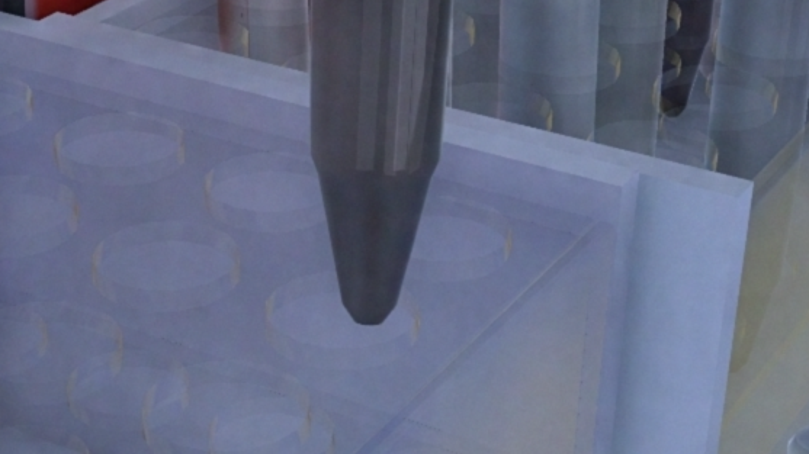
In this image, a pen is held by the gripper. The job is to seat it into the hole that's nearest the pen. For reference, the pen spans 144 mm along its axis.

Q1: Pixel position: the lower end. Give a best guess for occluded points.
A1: [368, 320]
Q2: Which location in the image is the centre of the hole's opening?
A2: [342, 309]
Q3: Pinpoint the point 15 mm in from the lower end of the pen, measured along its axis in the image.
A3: [376, 135]
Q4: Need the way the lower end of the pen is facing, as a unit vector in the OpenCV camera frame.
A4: [-0.03, 0.96, 0.28]
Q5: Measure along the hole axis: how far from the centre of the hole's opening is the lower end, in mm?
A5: 2 mm
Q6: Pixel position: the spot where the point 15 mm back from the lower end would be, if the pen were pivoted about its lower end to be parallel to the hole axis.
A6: [377, 149]
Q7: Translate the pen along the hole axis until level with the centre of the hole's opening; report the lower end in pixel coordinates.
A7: [367, 344]
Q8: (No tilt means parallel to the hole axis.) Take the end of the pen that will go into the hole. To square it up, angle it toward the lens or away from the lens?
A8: Away from the lens
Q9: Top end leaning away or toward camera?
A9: away
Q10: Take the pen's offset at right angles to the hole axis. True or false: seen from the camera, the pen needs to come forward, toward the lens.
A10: False
